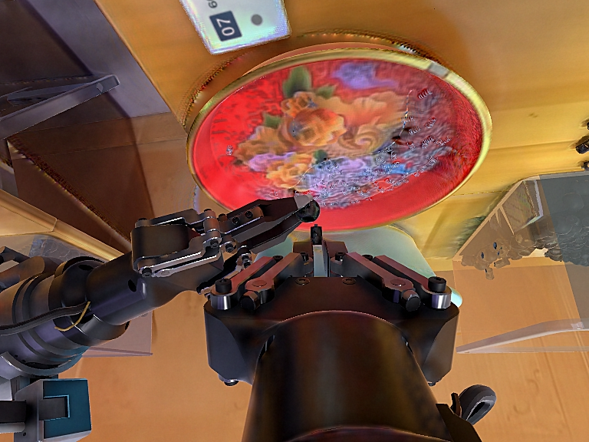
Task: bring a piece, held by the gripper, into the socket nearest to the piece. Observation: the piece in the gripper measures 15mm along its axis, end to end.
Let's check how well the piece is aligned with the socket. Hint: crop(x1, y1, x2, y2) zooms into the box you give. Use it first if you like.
crop(270, 180, 370, 280)
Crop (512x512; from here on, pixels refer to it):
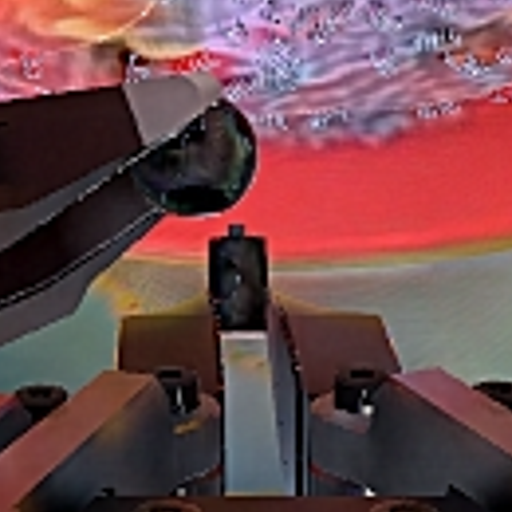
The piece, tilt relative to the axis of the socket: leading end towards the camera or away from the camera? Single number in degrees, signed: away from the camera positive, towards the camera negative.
-16
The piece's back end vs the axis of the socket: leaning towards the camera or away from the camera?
away
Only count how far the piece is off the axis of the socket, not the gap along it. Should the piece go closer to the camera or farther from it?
Closer
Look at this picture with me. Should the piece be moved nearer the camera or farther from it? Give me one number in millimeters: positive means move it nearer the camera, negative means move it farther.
+2.2 mm
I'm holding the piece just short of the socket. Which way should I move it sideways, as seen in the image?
Left.
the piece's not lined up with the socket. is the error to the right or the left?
to the right
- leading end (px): (236, 224)
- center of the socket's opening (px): (195, 199)
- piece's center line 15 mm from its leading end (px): (239, 332)
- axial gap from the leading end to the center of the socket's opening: 3.0 mm
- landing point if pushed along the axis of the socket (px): (236, 204)
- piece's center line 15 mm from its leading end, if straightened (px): (240, 325)
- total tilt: 16 degrees
